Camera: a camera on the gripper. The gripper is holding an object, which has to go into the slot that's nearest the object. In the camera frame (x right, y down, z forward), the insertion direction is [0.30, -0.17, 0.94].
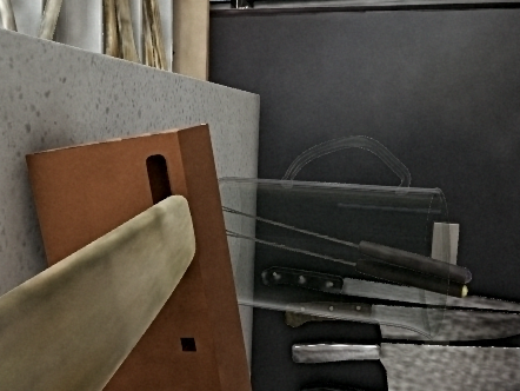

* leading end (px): (185, 222)
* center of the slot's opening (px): (160, 187)
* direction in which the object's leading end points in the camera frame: [0.19, -0.11, 0.98]
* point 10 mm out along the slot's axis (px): (149, 192)
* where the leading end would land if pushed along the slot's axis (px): (200, 211)

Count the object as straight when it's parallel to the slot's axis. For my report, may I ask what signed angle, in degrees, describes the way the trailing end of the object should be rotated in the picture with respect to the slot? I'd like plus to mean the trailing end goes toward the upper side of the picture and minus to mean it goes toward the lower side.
-3°

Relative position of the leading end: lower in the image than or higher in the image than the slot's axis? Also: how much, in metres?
0.0081 m lower

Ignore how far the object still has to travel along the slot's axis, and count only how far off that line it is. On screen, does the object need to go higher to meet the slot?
Yes

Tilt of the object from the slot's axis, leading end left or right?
left

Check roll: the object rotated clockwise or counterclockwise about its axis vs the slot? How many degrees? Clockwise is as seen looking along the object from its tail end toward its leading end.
2° counterclockwise
